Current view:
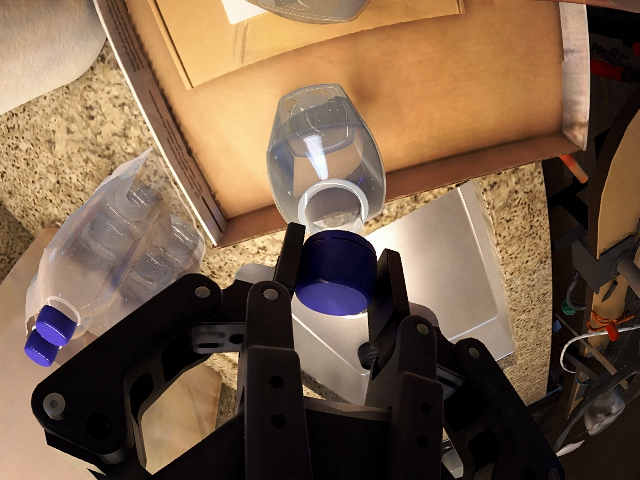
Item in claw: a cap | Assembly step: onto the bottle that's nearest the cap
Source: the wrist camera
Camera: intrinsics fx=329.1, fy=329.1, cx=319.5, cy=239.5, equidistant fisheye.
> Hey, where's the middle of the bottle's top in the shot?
(337, 234)
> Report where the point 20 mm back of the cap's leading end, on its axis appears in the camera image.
(333, 295)
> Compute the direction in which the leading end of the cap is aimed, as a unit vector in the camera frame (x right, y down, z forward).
[0.15, -0.78, 0.61]
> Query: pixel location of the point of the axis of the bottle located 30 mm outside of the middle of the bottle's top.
(346, 285)
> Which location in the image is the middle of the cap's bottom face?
(339, 252)
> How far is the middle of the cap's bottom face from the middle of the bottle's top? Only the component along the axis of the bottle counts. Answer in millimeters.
7.9 mm
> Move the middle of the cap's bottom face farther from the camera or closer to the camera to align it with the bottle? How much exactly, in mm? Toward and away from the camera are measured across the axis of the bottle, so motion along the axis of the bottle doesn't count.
Closer, 3.1 mm
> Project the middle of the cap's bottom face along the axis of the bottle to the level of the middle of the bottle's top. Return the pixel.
(337, 240)
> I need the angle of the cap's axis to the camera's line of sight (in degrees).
54.0 degrees
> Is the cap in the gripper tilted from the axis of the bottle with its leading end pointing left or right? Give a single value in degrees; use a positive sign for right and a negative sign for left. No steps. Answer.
14.1
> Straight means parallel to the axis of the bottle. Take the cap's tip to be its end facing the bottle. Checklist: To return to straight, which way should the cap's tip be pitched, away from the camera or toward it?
The tip should be pitched 12.9° away from the camera.
